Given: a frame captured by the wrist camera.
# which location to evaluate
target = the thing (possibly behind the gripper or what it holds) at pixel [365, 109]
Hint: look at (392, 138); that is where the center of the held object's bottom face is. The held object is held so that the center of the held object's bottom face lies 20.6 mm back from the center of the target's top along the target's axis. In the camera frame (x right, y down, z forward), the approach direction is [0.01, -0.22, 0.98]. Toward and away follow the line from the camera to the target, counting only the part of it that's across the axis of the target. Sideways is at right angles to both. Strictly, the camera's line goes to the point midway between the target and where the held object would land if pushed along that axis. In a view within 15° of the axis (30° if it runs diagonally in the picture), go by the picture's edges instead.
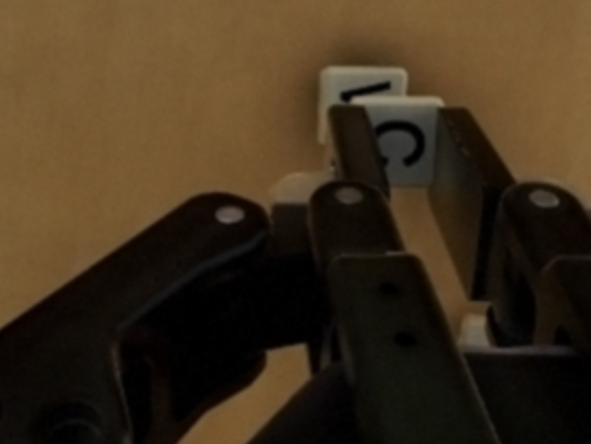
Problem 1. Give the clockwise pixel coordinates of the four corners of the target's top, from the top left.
(325, 69), (408, 70), (403, 149), (323, 147)
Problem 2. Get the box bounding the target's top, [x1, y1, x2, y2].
[323, 69, 408, 149]
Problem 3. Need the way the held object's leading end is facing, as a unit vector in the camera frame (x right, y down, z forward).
[0.00, -0.27, 0.96]
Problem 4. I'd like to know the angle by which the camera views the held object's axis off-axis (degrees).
23 degrees
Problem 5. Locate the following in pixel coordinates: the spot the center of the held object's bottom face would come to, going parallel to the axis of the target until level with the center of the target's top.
(378, 111)
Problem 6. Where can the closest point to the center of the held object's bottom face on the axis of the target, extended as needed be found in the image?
(378, 136)
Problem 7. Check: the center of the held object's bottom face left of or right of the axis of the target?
right
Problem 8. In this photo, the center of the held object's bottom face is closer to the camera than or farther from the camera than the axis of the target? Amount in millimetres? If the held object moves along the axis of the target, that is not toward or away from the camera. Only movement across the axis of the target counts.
farther, 2 mm
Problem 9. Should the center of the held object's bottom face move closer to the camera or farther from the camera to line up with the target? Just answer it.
closer
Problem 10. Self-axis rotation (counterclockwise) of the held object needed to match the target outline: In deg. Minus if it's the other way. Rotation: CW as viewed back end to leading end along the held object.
0
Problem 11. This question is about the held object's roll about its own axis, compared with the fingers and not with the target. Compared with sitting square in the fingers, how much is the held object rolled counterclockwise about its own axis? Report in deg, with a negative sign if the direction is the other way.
0
